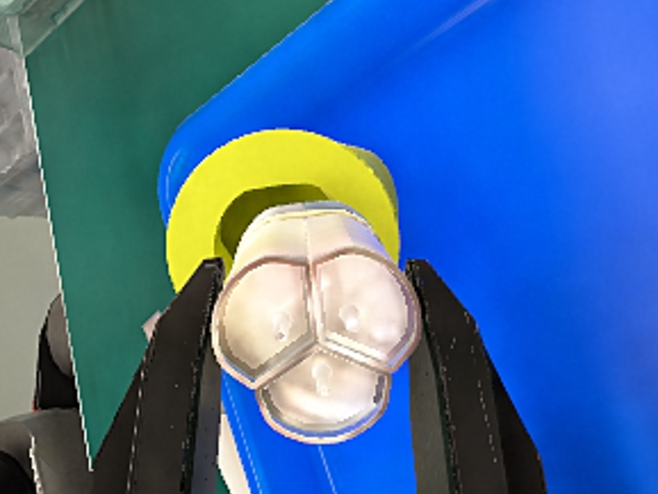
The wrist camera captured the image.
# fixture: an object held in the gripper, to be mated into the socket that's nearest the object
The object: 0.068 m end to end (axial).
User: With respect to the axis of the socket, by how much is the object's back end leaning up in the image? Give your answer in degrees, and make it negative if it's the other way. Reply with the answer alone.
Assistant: +1
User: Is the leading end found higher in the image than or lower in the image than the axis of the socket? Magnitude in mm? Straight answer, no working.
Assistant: 2.7 mm lower
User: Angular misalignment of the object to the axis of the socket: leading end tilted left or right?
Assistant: Right
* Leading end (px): (310, 271)
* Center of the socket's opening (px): (285, 250)
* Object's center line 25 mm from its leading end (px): (312, 292)
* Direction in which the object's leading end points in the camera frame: [-0.03, -0.23, 0.97]
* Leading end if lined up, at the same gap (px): (288, 261)
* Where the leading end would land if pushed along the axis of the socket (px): (305, 259)
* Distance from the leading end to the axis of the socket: 6.2 mm
